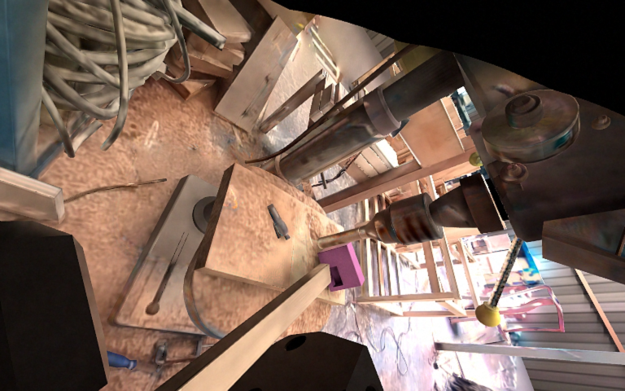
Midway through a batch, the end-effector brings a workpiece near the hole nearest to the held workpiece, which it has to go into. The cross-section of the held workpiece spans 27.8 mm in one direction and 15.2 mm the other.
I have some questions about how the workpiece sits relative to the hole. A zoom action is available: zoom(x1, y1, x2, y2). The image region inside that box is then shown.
zoom(280, 220, 380, 320)
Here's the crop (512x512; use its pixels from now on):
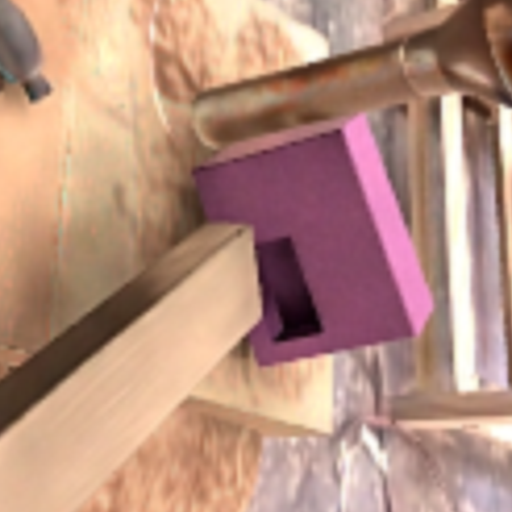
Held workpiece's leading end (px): (234, 269)
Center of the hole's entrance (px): (281, 290)
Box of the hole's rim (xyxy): [239, 235, 324, 343]
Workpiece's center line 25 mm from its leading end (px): (199, 300)
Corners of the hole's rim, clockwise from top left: (239, 248), (290, 235), (324, 333), (272, 343)
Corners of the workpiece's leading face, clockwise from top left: (205, 222), (251, 223), (263, 317), (216, 315)
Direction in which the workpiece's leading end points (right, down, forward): [0.43, -0.04, 0.90]
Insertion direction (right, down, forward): [0.42, -0.03, 0.91]
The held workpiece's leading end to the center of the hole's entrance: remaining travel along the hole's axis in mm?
Hard to tell at this size: probably 13 to 52 mm. A closer look would help.
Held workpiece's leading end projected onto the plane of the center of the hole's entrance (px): (255, 249)
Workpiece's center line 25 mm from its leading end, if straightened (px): (201, 300)
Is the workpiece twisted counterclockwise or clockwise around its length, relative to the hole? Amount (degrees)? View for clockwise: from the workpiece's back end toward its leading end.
Clockwise, 13.2°
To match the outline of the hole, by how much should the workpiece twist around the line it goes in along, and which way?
Anticlockwise, 13.2°.
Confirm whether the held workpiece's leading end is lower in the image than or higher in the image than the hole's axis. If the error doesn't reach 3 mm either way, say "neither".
Higher
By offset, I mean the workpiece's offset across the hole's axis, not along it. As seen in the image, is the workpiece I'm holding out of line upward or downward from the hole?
upward
